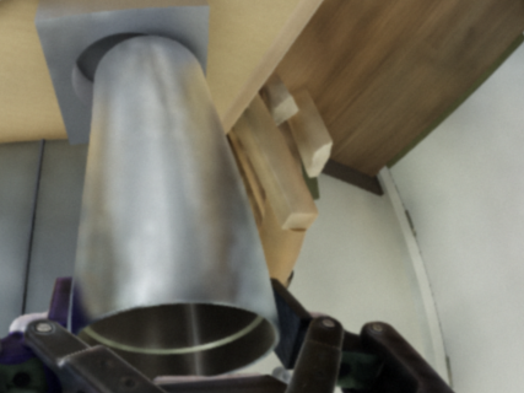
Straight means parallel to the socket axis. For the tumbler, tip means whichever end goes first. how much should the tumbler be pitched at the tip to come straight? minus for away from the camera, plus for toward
+8.2°
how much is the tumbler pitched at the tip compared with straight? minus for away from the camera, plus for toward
-8.2°
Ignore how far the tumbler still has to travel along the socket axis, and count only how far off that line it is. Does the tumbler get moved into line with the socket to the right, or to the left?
left
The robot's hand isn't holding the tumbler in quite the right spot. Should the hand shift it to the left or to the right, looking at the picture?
It should shift it to the left.
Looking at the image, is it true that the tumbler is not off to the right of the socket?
No
